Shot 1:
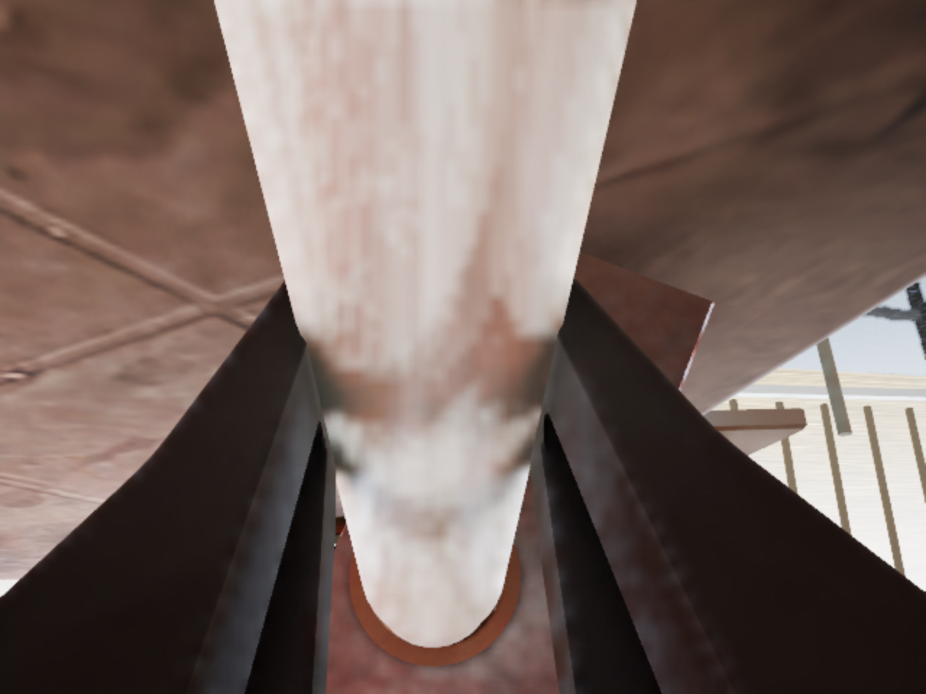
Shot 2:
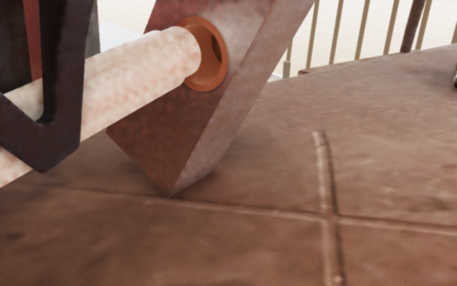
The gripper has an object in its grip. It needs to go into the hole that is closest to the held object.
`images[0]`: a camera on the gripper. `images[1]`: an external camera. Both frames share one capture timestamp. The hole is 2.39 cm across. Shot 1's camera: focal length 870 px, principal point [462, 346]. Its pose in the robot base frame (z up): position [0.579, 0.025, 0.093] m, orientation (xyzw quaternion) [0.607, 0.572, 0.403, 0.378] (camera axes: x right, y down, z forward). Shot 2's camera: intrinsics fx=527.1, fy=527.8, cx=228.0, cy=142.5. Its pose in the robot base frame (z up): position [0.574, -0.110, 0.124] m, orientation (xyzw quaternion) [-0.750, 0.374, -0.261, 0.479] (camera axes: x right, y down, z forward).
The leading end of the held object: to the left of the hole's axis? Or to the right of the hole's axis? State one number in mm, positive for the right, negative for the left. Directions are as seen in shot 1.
0.3
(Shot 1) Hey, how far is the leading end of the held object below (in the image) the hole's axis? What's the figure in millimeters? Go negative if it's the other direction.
3.5
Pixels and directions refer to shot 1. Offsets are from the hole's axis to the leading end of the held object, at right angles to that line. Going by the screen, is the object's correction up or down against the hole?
The correction is up on the screen.
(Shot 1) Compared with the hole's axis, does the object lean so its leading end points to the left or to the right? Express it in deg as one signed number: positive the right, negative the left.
-3
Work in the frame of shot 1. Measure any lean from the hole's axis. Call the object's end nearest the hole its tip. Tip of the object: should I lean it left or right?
Right.
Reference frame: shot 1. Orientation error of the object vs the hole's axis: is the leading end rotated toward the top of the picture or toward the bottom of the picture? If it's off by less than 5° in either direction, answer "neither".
Down
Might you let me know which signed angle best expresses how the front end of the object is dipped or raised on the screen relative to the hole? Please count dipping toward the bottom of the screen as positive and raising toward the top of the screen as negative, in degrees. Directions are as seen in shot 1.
+10°
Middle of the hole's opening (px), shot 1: [434, 575]
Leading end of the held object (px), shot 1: [433, 589]
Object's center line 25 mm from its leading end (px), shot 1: [432, 533]
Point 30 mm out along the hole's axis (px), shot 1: [421, 544]
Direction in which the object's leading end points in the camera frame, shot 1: [-0.03, 0.55, 0.84]
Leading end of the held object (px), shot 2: [183, 49]
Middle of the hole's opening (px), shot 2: [197, 54]
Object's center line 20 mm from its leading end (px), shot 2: [145, 68]
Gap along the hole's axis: 8.2 mm
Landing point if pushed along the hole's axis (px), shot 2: [196, 45]
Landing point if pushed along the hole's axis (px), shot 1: [436, 595]
